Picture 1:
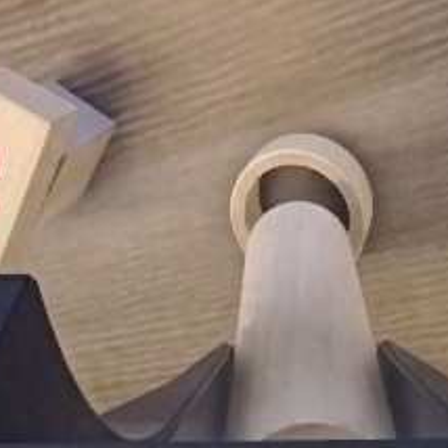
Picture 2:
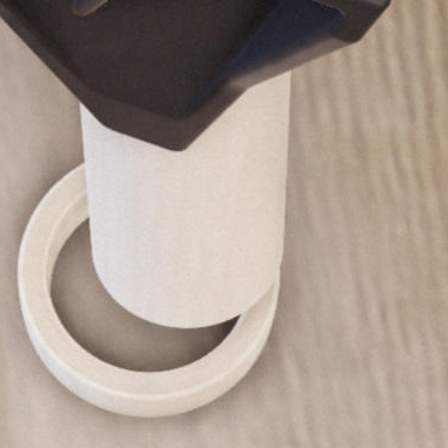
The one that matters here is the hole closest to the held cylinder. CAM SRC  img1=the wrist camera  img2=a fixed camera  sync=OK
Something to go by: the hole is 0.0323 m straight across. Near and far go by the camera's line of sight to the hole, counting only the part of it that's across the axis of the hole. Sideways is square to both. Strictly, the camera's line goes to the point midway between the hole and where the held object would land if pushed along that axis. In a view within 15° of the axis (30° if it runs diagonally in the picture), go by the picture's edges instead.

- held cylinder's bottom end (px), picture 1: [298, 253]
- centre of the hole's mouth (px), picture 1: [295, 218]
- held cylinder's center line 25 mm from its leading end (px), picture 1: [301, 298]
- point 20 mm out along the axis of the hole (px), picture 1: [277, 252]
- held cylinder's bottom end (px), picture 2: [187, 244]
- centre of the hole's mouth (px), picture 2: [148, 271]
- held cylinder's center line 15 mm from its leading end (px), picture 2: [186, 194]
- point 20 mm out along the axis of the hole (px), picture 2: [148, 239]
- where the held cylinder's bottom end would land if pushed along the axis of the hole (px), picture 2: [186, 259]
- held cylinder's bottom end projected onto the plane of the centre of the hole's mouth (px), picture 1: [306, 237]
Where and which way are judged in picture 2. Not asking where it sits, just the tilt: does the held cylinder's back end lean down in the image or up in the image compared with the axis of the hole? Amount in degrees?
16° up
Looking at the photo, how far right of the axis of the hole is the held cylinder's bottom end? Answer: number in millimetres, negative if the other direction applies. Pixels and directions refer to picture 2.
6
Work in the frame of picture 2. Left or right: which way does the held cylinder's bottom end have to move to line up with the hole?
left
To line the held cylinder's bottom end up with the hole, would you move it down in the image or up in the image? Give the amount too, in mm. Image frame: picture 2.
2 mm down
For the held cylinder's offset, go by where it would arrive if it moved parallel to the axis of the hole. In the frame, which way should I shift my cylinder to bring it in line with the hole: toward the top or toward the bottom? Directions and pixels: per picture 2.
bottom
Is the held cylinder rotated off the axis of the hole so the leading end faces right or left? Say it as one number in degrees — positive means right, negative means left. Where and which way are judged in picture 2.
1
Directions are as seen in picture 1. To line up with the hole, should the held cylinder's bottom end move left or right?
left
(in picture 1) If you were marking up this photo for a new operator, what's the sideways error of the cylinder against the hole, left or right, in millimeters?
Right, 5 mm
